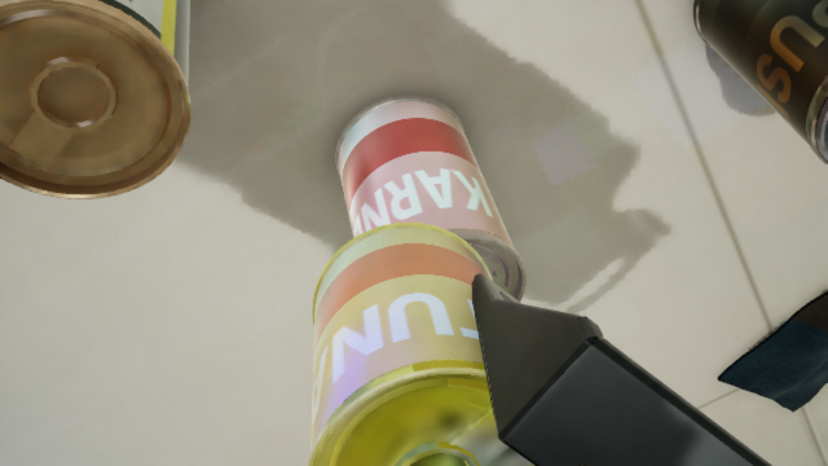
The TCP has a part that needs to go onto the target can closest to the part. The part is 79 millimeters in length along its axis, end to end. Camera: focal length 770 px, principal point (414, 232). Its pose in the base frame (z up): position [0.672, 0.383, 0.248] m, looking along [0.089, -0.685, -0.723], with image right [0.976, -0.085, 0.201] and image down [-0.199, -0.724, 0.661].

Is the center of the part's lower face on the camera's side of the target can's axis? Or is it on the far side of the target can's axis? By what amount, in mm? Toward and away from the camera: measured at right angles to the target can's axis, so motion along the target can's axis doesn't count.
camera's side, 21 mm
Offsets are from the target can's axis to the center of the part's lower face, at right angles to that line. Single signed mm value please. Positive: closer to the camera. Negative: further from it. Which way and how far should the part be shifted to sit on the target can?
-21
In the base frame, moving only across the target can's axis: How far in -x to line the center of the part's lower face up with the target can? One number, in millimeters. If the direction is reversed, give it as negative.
-16
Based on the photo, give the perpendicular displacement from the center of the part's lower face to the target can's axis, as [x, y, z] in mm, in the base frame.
[16.0, -19.1, 0.0]
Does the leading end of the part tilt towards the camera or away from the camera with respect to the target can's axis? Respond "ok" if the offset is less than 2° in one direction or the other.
away
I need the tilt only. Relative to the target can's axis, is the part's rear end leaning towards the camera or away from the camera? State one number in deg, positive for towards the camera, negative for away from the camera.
21
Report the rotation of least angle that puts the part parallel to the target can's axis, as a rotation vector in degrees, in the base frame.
[21, 3, 0]
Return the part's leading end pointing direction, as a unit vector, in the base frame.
[0.06, -0.36, -0.93]
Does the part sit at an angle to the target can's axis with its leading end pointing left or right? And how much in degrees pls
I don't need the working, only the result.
right, 1°
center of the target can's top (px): (448, 297)
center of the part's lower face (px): (405, 307)
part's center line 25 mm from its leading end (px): (413, 351)
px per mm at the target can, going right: 3.1
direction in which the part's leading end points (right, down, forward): [-0.10, -0.37, 0.92]
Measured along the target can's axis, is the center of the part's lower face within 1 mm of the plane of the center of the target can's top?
no
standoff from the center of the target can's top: 17 mm
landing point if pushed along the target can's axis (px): (394, 266)
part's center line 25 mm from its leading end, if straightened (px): (422, 375)
